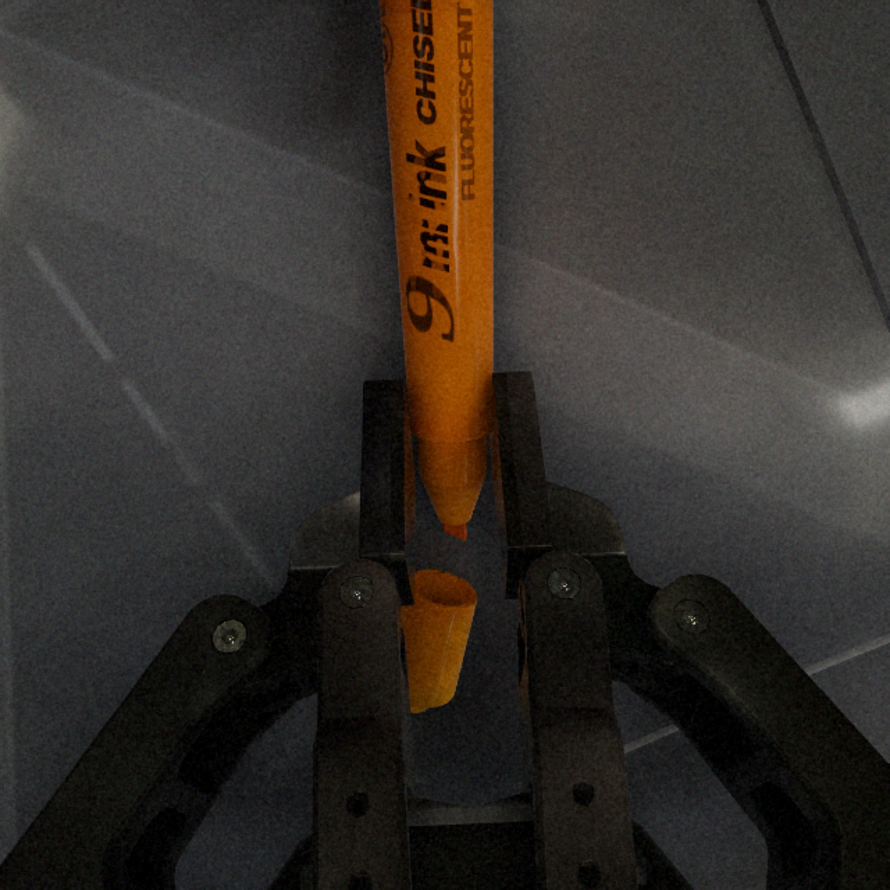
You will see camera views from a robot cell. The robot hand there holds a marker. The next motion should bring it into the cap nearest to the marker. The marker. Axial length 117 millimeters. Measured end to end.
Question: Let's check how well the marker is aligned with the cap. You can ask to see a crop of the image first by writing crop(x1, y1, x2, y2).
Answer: crop(330, 390, 600, 660)
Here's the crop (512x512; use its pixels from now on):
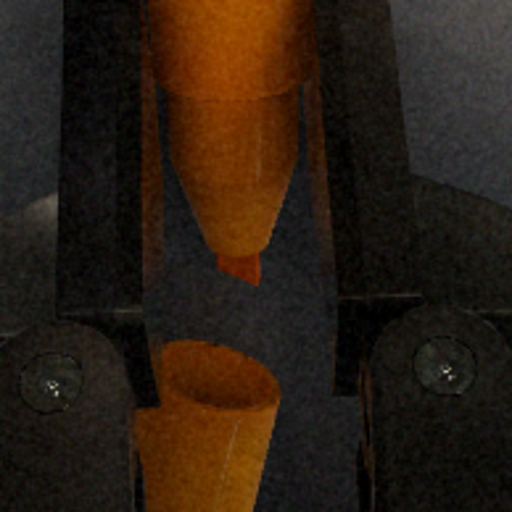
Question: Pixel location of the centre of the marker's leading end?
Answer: (244, 281)
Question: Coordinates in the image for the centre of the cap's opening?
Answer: (213, 375)
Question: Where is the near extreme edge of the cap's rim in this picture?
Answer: (205, 404)
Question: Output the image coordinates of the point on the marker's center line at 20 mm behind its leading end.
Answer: (238, 122)
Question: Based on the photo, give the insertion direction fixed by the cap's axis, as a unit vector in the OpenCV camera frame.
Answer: [-0.24, 0.92, 0.31]
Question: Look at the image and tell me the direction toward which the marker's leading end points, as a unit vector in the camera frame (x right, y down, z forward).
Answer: [0.04, 0.91, 0.41]
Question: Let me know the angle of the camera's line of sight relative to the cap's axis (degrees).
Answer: 61 deg
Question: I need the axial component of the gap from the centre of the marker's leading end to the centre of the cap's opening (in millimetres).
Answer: 11.6 mm
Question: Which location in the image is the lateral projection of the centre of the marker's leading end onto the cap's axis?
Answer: (238, 286)
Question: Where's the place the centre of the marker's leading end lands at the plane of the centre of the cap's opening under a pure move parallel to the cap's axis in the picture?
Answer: (219, 369)
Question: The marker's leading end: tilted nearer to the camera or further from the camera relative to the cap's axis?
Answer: Further
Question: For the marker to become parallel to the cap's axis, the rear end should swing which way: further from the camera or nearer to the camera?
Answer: Further
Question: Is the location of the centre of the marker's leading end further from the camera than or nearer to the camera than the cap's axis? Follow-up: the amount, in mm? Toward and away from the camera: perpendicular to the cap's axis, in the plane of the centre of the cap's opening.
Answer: Further, 1.8 mm
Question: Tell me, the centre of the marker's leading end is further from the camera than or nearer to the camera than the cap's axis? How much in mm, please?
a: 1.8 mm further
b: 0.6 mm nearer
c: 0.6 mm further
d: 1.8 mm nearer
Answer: a
